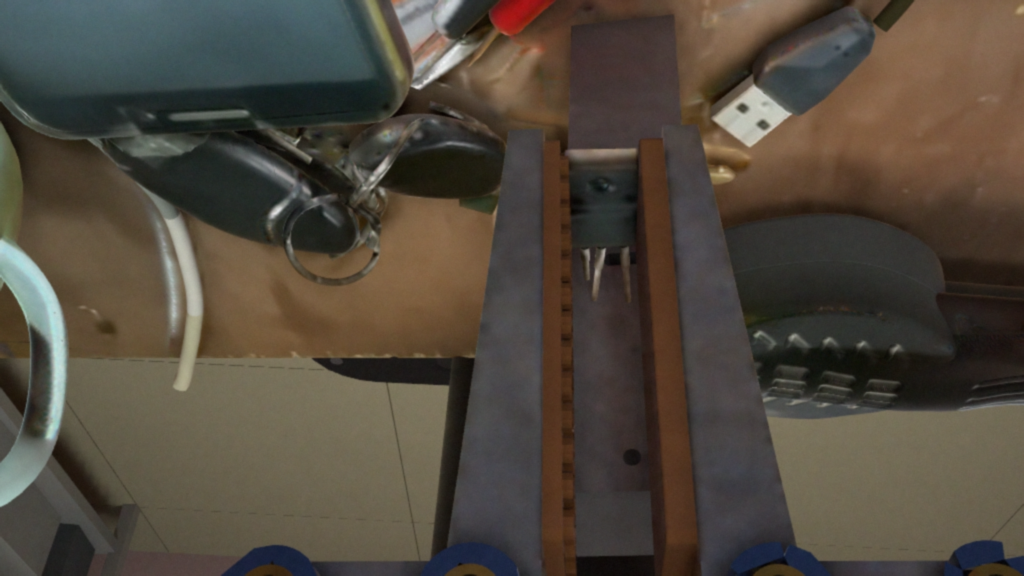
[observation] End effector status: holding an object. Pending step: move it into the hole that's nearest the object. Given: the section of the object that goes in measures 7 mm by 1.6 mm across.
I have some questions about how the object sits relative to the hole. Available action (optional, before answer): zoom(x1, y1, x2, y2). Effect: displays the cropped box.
zoom(440, 50, 760, 370)
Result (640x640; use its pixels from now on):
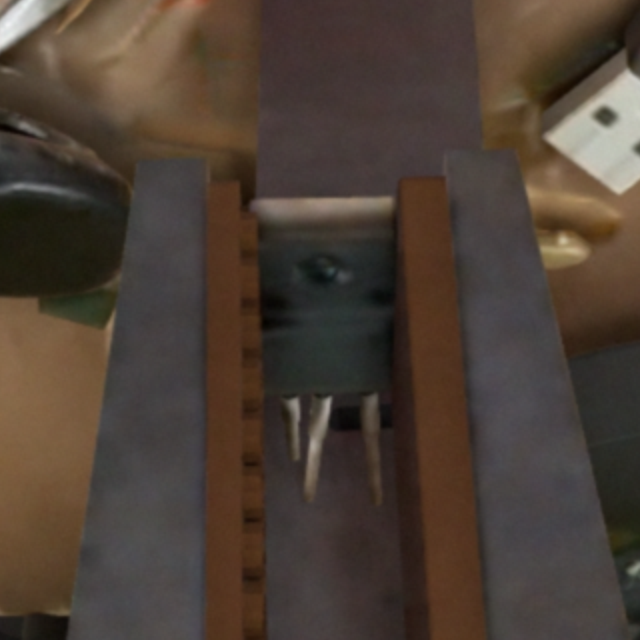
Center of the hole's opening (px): [376, 416]
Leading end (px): [343, 501]
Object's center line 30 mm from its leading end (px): [309, 237]
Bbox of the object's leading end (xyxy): [304, 495, 381, 508]
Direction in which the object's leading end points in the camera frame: [0.15, 0.58, 0.80]
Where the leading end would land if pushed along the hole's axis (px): [345, 515]
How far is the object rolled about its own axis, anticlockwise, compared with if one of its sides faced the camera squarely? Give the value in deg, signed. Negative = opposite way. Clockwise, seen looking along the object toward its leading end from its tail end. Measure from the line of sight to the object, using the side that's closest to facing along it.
-6
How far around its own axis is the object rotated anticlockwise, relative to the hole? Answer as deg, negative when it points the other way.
-1
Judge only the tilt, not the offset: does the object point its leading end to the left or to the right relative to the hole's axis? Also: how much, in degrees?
Left, 1°
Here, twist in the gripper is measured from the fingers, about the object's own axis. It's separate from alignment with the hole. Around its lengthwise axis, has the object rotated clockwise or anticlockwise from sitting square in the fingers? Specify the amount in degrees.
Clockwise, 3°
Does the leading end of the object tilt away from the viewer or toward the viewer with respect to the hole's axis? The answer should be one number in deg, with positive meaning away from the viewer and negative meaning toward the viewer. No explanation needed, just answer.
2
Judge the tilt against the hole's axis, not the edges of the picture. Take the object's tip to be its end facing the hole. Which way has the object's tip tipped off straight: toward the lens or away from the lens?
Away from the lens, by 2°.
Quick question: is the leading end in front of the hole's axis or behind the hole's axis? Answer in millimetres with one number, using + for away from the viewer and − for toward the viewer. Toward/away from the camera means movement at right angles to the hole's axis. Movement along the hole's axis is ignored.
-9.2
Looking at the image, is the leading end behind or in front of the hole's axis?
In front
